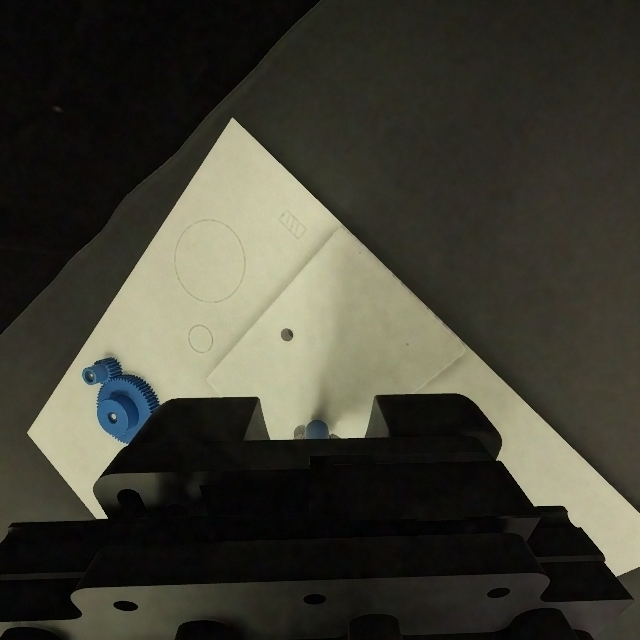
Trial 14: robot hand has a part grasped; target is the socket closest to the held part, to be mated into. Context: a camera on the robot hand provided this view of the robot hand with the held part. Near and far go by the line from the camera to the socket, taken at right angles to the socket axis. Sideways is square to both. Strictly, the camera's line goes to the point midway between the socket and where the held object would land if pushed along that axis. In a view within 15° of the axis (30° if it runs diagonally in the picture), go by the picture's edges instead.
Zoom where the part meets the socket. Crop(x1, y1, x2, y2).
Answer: crop(260, 370, 360, 470)
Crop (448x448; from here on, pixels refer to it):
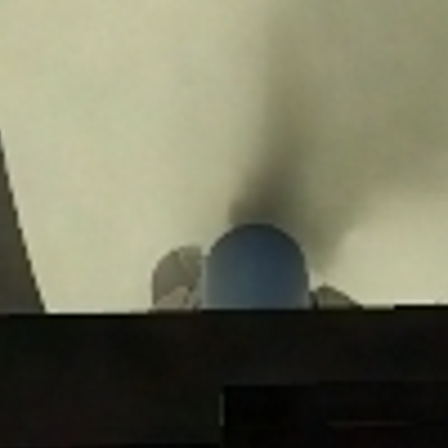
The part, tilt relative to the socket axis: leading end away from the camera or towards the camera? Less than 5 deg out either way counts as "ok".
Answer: Away
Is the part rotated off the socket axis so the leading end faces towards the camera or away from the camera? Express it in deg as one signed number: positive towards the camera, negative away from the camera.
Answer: -13
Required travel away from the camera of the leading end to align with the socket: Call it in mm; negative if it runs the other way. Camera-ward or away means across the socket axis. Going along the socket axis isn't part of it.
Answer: 10.4
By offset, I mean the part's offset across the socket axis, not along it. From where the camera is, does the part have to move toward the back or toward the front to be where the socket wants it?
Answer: back
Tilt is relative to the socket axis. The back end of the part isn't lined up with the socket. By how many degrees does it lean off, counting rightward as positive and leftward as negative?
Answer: +11°
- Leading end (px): (254, 275)
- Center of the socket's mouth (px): (201, 295)
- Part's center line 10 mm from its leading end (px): (255, 306)
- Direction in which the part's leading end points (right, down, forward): [-0.02, -0.01, 1.00]
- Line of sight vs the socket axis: 36 deg
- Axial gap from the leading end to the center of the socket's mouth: 3.6 mm
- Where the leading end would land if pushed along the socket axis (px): (260, 262)
